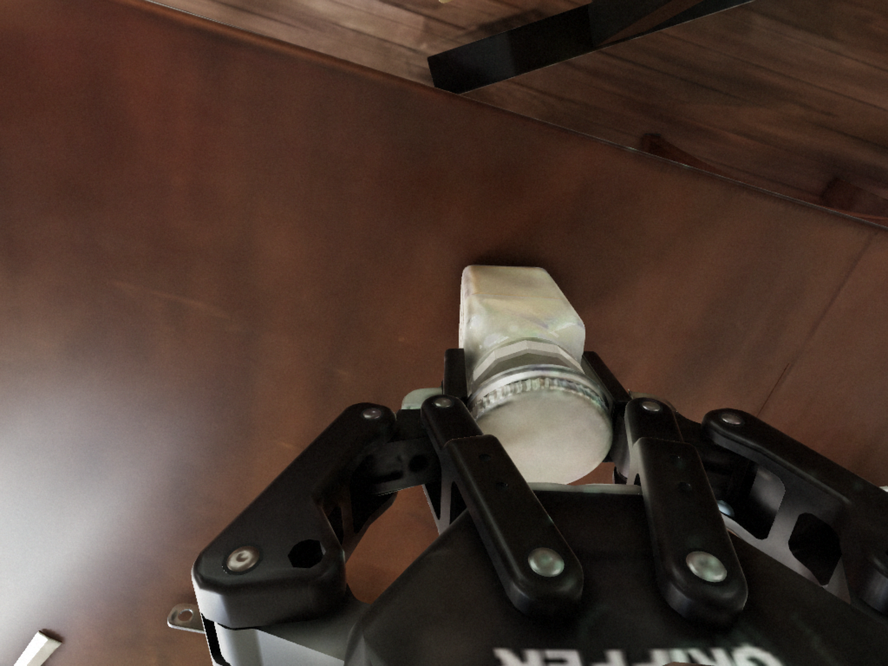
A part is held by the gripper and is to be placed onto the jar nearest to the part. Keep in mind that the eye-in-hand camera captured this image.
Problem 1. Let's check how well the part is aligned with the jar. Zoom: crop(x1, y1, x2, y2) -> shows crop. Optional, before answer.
crop(380, 360, 650, 630)
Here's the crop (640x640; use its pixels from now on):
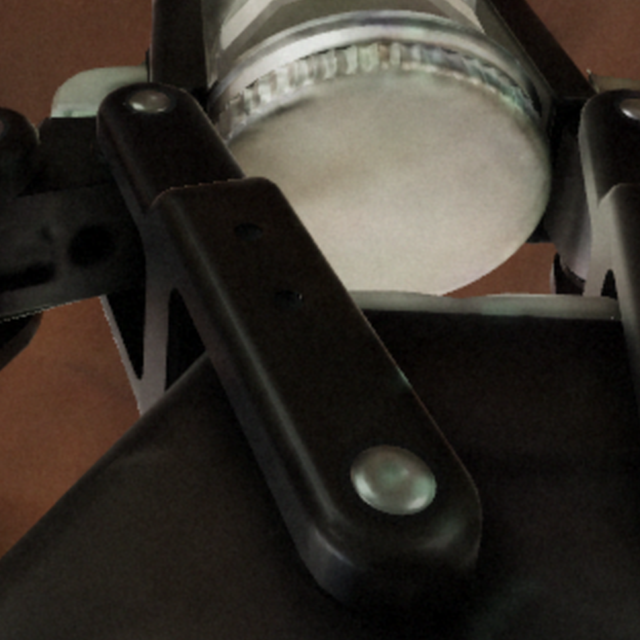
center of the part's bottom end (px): (363,142)
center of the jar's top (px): (355,106)
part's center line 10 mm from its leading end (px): (374,202)
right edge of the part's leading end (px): (540,106)
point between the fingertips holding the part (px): (323,25)
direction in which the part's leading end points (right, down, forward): [0.02, -0.57, 0.82]
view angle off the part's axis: 46 degrees
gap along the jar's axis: 5.7 mm
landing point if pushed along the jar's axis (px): (357,118)
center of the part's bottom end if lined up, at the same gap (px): (361,130)
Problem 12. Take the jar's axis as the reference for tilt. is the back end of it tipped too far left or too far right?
left
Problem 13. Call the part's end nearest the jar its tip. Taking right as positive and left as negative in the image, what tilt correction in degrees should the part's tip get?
-4°
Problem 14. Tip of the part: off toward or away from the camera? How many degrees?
Toward, 12°
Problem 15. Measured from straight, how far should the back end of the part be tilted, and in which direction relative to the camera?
12°, toward the camera
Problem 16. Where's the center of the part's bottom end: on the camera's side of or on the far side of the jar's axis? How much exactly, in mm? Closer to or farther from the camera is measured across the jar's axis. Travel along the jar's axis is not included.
far side, 1.8 mm
